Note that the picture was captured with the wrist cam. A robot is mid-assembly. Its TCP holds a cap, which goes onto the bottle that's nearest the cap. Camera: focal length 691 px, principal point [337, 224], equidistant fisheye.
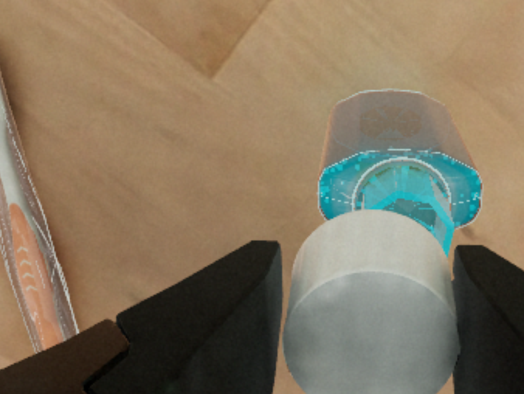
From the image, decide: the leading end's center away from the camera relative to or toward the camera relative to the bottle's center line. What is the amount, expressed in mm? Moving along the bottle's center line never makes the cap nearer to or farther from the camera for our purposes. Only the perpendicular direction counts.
toward, 5.0 mm
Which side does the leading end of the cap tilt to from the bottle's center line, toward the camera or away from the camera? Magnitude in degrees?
0°
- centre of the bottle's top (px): [406, 235]
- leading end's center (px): [371, 282]
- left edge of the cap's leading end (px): [292, 287]
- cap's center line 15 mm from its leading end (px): [371, 336]
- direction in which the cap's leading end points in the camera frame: [0.04, -0.38, 0.92]
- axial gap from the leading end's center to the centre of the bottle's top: 27.2 mm
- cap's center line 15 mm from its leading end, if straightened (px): [371, 336]
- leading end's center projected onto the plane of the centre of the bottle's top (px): [370, 213]
